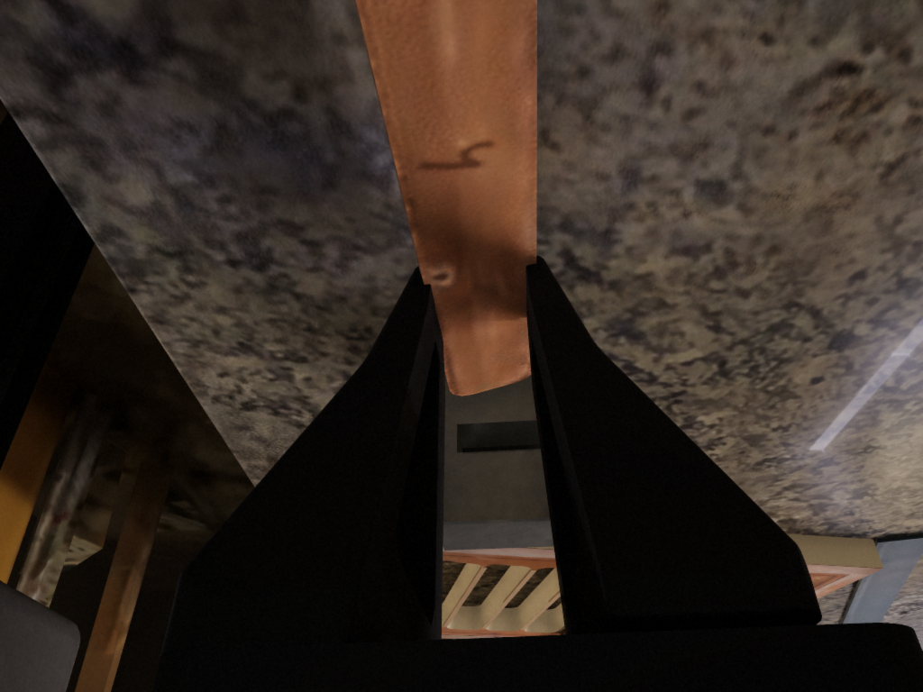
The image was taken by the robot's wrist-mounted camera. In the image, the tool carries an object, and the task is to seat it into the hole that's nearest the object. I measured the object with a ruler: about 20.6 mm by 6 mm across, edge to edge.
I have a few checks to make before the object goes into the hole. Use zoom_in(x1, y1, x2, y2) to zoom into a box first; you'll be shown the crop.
zoom_in(240, 100, 720, 580)
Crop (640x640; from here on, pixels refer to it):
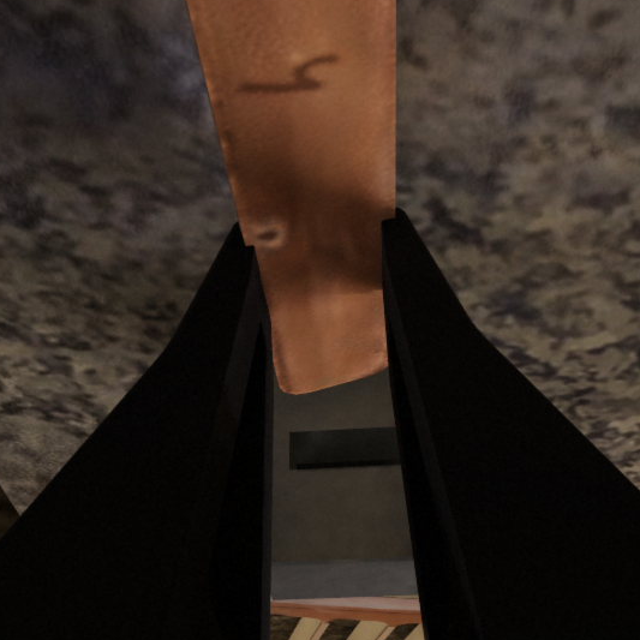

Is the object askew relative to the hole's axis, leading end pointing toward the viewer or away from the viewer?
away

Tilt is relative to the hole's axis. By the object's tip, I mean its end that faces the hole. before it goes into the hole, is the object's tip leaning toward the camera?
no

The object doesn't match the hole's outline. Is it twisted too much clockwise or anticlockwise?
anticlockwise

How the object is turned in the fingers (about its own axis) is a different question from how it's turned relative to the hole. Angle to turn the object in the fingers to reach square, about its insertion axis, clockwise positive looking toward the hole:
+13.1°

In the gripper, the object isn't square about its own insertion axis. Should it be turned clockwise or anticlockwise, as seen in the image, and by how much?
clockwise, 13.1°
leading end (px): [334, 369]
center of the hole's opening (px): [346, 448]
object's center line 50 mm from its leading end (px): [312, 192]
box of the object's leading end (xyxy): [283, 343, 386, 397]
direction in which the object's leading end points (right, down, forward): [0.09, 0.50, 0.86]
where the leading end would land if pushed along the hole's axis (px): [344, 450]
